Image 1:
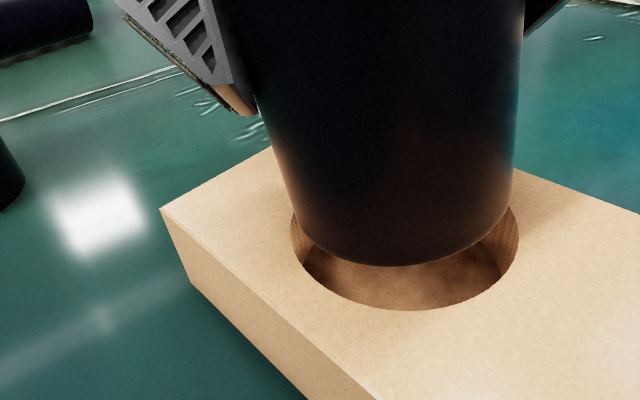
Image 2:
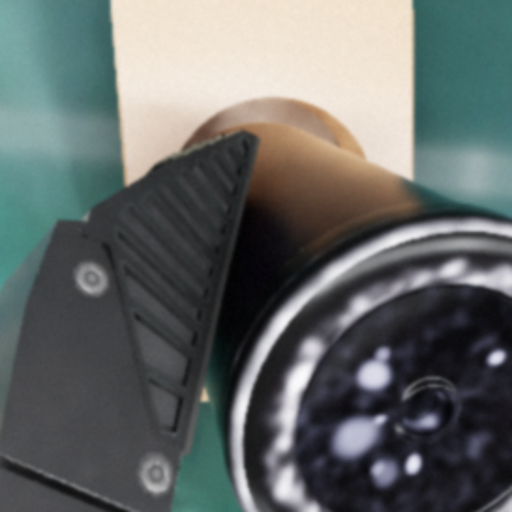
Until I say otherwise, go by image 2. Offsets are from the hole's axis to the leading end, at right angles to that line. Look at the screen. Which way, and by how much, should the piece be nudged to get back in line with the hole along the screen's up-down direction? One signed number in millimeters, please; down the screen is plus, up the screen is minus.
-5.7 mm
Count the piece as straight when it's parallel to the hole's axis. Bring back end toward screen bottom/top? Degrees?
Toward screen top, 5°
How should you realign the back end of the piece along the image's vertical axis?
Tilt it up
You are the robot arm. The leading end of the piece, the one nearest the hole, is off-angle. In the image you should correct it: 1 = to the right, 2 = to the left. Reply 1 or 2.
1
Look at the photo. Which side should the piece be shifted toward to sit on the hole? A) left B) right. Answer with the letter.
B
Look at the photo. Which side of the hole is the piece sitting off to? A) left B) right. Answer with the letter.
A
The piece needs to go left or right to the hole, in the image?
Right
